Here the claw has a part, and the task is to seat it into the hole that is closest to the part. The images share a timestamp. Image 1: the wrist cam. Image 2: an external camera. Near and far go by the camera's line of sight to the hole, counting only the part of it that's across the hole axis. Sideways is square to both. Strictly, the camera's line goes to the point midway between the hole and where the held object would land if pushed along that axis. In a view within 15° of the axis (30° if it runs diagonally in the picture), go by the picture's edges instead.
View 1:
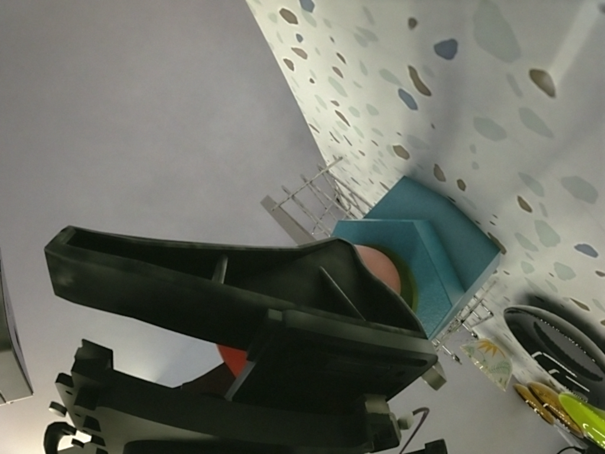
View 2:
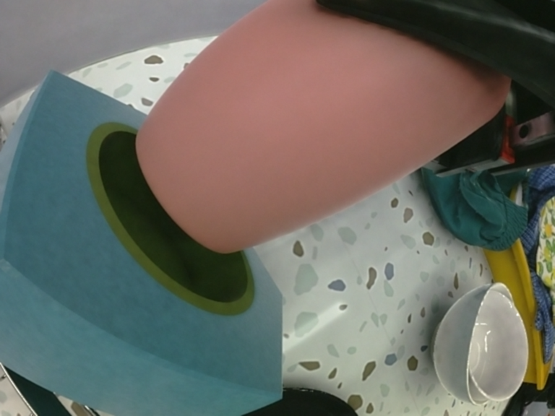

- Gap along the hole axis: 3.4 mm
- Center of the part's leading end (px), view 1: (367, 283)
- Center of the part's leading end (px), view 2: (188, 188)

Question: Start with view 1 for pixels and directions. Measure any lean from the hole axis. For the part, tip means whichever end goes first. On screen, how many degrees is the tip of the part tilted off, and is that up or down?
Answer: 4°, up

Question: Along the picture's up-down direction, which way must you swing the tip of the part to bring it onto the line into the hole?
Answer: Downward
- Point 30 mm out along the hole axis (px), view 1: (348, 304)
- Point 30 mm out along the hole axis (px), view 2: (257, 148)
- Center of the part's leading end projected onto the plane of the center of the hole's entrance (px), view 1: (370, 282)
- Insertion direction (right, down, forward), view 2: [-0.80, 0.60, 0.07]
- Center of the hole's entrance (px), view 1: (371, 294)

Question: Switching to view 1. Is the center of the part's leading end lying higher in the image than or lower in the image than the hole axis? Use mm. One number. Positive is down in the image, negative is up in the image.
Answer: -8.2

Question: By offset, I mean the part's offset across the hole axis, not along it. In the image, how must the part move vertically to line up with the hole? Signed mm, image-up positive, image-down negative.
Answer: -8.2 mm
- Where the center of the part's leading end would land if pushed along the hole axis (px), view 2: (181, 194)

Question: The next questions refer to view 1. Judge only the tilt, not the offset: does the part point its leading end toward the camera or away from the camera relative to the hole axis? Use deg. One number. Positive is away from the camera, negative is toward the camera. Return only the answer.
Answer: 1

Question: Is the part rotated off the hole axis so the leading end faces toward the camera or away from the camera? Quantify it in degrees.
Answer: Away, 1°
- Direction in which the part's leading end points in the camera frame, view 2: [-0.83, 0.55, 0.09]
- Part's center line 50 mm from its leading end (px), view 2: (311, 103)
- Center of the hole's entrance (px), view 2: (182, 209)

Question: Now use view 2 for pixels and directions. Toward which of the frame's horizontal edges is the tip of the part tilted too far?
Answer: Toward the top edge

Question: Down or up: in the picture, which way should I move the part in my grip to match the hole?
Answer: down
